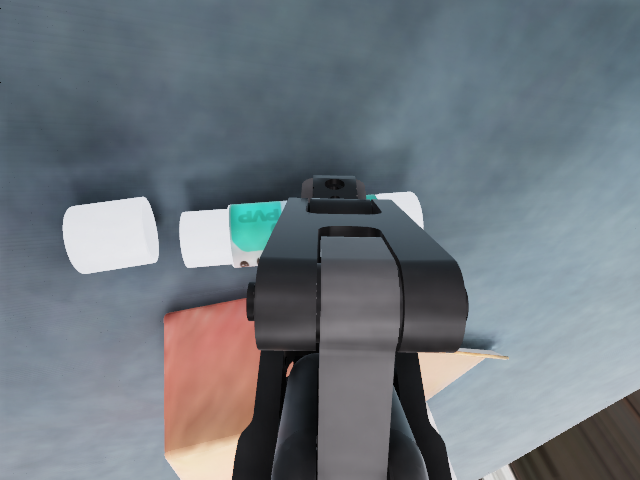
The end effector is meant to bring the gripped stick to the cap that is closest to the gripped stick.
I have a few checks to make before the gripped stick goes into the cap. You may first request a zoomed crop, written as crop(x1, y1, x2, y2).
crop(110, 150, 300, 340)
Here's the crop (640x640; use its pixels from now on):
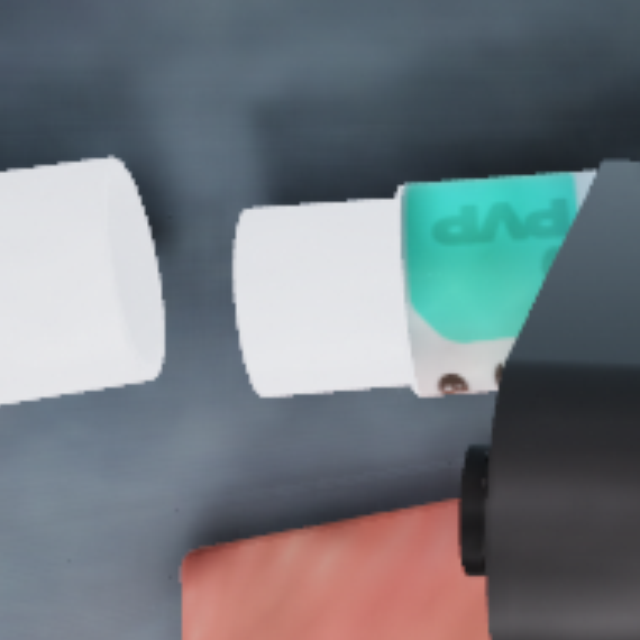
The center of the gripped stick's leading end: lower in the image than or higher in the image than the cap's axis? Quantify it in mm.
5.5 mm lower
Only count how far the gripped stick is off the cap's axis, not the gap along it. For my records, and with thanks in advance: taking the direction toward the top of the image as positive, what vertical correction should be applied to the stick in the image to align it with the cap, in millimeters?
+5.5 mm
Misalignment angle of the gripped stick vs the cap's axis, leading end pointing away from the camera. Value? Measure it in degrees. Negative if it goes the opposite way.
4
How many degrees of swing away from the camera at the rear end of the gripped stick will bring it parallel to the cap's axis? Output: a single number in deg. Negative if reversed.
4
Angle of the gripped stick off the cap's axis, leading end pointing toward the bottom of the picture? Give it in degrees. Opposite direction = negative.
-4
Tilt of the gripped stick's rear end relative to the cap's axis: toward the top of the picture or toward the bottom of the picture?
Down
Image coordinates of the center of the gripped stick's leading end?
(255, 303)
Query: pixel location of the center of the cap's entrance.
(135, 268)
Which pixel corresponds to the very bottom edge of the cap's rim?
(152, 365)
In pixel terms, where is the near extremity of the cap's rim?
(113, 270)
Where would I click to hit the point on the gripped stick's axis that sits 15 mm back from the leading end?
(397, 291)
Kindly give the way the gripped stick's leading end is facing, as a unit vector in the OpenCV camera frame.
[-0.99, 0.08, -0.11]
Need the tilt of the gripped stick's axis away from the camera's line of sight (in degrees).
79
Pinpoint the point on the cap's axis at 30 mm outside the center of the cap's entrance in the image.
(424, 226)
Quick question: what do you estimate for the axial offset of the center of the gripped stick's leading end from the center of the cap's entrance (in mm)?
11.1
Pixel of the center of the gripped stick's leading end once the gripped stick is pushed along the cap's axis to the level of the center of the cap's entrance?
(147, 319)
